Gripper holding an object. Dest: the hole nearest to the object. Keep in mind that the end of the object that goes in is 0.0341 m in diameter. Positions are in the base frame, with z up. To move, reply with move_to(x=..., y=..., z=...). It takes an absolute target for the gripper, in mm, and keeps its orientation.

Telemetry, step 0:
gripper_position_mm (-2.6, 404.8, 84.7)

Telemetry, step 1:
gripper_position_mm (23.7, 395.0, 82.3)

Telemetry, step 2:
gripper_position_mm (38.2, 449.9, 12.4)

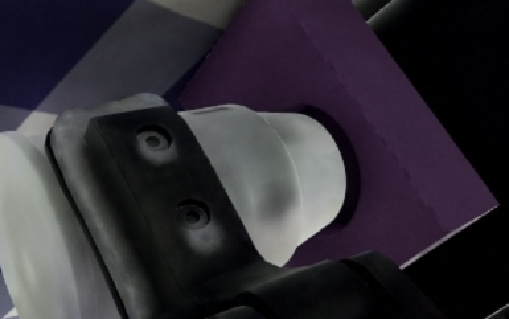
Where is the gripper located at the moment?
(38.2, 449.9, 12.4)

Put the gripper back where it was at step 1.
move_to(x=23.7, y=395.0, z=82.3)
